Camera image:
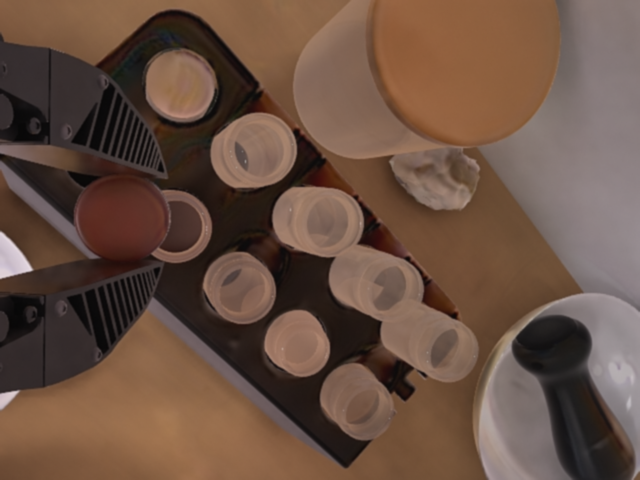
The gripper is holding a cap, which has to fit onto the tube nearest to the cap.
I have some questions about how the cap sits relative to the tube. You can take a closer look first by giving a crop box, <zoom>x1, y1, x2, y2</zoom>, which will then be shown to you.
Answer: <zoom>0, 80, 300, 380</zoom>
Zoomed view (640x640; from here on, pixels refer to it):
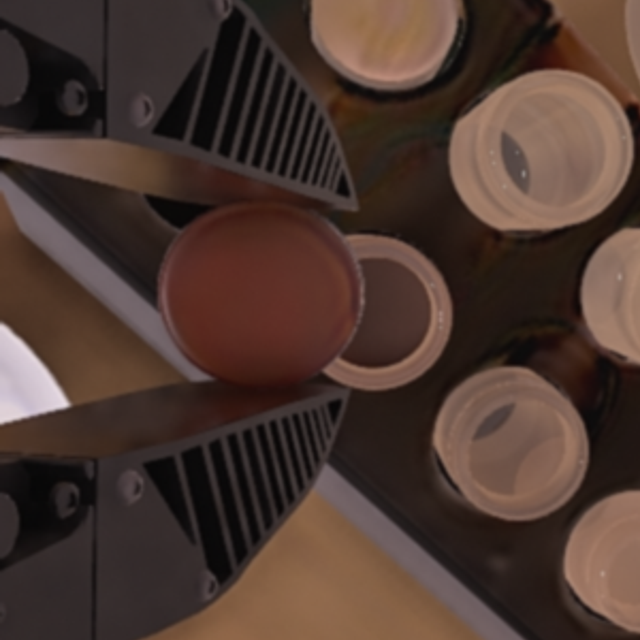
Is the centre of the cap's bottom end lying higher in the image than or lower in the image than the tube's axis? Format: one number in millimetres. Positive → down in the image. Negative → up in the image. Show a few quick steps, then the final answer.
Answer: Leading end at (268, 291), tube at (376, 317)
Gap along the axis ≈ 6.0 mm
Pushed straight on, it lands at (270, 289)
Its miss has a component of 29.5 px up in the image
Scale that way ≈ 5.7 px/mm
Offset = 29.5 / 5.7 = 5.2 mm
So: -5.2
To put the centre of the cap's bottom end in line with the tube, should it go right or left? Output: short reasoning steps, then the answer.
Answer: Leading end at (268, 291), tube at (376, 317)
Gap along the axis ≈ 6.0 mm
Pushed straight on, it lands at (270, 289)
Its miss has a component of 105.7 px left
Scale that way ≈ 6.0 px/mm
Offset = 105.7 / 6.0 = 17.6 mm
So: Right
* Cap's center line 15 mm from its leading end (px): (262, 294)
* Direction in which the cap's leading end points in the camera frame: [-0.29, -0.08, 0.95]
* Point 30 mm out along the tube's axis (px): (384, 331)
